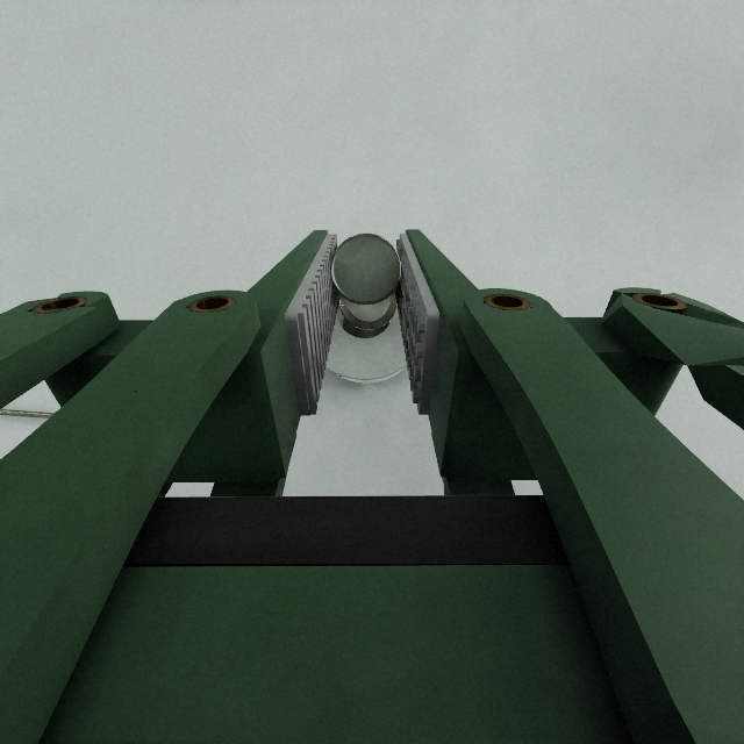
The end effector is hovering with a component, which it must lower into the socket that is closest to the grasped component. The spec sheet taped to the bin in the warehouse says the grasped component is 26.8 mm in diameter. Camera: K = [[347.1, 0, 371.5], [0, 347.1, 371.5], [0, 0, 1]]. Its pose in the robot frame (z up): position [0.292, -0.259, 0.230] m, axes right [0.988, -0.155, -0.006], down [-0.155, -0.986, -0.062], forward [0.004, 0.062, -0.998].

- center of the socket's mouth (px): (364, 310)
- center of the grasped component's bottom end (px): (368, 300)
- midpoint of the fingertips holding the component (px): (367, 268)
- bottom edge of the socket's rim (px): (364, 338)
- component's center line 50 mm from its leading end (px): (366, 279)
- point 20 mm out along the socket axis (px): (363, 299)
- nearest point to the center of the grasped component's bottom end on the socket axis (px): (363, 300)
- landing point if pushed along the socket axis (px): (368, 310)
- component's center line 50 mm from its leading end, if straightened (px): (365, 258)
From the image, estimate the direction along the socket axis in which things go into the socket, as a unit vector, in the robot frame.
[0.00, 0.00, -1.00]
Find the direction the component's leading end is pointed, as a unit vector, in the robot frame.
[0.02, 0.13, -0.99]
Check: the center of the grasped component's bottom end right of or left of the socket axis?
right
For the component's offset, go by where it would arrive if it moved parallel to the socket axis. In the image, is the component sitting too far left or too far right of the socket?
Right
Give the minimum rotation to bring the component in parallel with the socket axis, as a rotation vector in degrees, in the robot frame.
[-8, 1, 0]
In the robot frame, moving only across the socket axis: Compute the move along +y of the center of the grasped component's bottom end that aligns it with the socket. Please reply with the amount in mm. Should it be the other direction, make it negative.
0.3
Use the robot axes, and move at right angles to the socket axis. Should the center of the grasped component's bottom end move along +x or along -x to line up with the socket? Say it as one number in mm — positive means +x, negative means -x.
-2.2
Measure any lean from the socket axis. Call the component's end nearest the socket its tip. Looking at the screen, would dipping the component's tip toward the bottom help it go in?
Yes
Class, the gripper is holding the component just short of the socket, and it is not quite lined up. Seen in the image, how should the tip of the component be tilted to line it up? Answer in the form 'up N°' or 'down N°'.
down 8°
